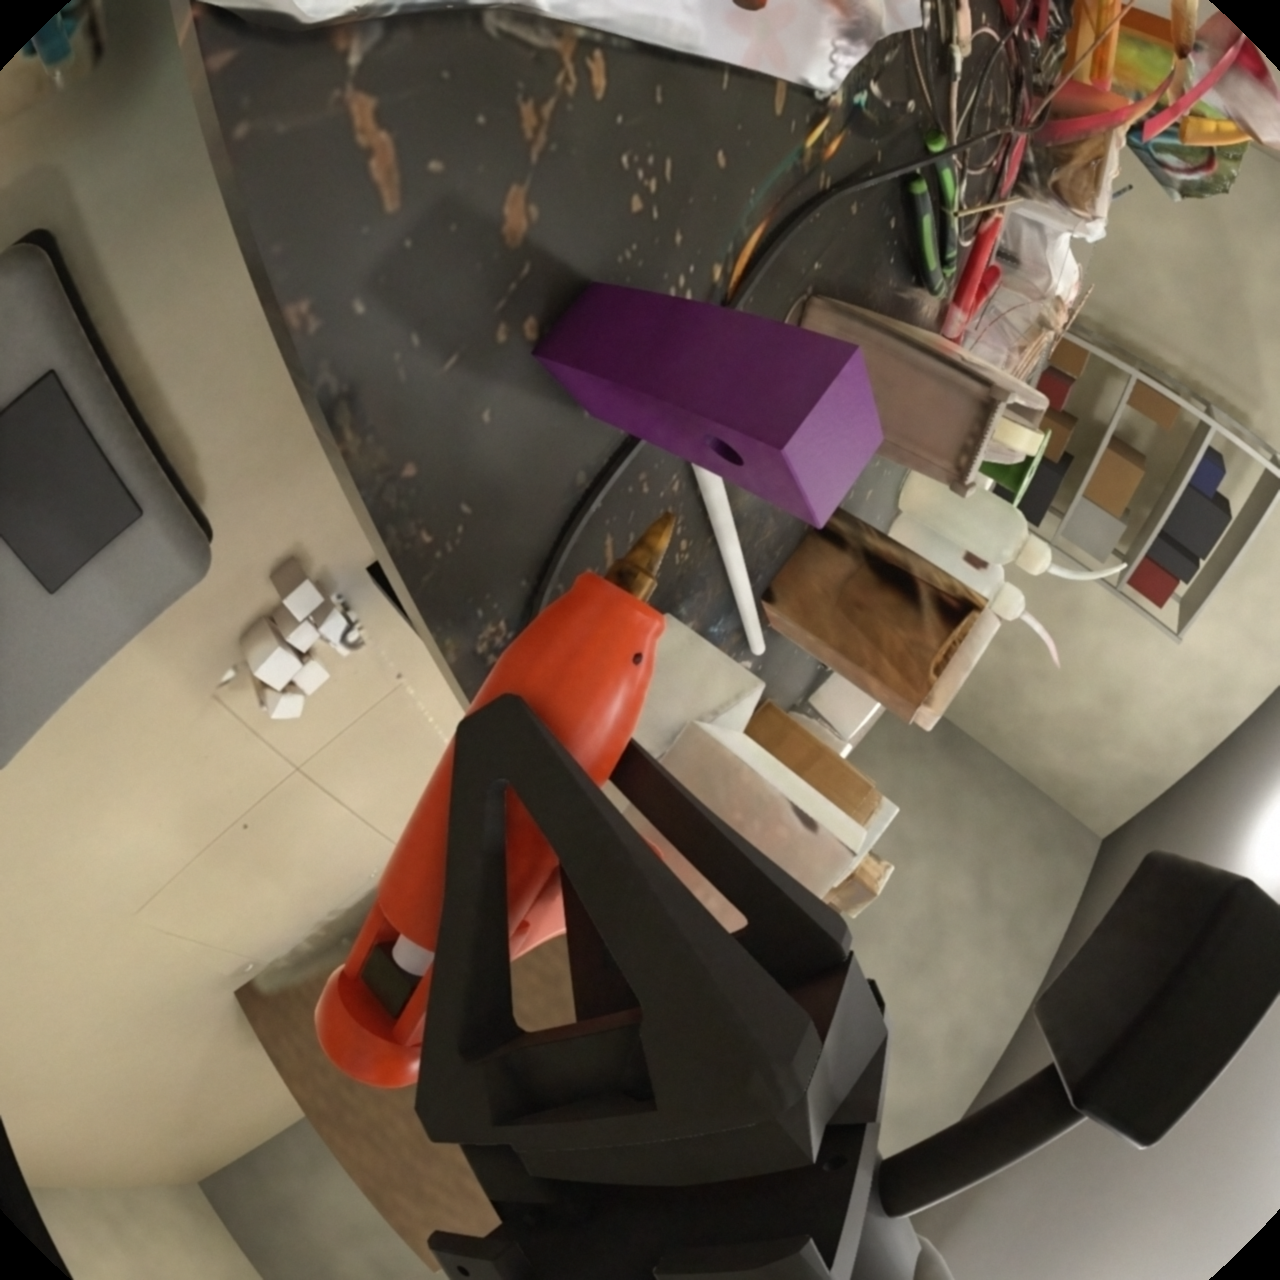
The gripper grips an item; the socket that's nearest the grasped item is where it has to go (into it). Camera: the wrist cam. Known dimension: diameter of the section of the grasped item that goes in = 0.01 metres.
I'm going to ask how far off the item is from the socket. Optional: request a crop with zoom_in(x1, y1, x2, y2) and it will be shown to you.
zoom_in(480, 340, 850, 710)
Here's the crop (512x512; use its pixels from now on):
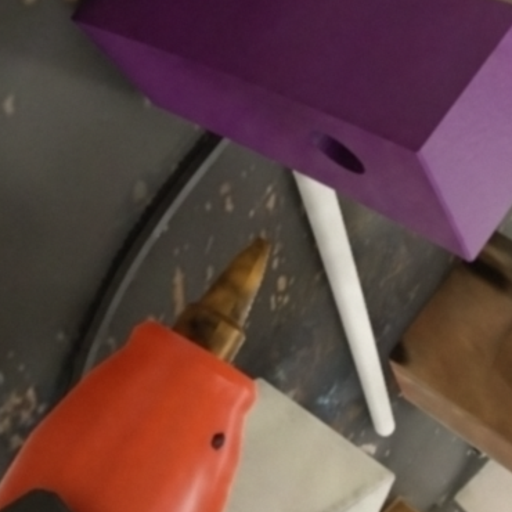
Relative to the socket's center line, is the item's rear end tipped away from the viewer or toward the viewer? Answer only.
toward
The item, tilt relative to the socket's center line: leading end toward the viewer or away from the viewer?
away
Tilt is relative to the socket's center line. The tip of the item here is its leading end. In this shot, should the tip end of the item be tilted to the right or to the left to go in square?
It should be tilted to the right.
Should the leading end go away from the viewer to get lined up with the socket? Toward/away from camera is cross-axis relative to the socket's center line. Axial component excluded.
yes
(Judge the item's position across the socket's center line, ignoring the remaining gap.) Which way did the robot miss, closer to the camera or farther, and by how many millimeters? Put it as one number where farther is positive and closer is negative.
-9.1 mm
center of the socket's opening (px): (336, 152)
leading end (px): (264, 240)
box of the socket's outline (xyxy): [308, 129, 365, 174]
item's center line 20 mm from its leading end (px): (195, 355)
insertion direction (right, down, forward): [0.60, -0.80, -0.06]
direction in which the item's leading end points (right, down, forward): [0.51, -0.86, -0.01]
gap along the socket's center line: 20.6 mm
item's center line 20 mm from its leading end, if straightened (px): (184, 348)
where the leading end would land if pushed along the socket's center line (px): (343, 136)
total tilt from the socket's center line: 7°
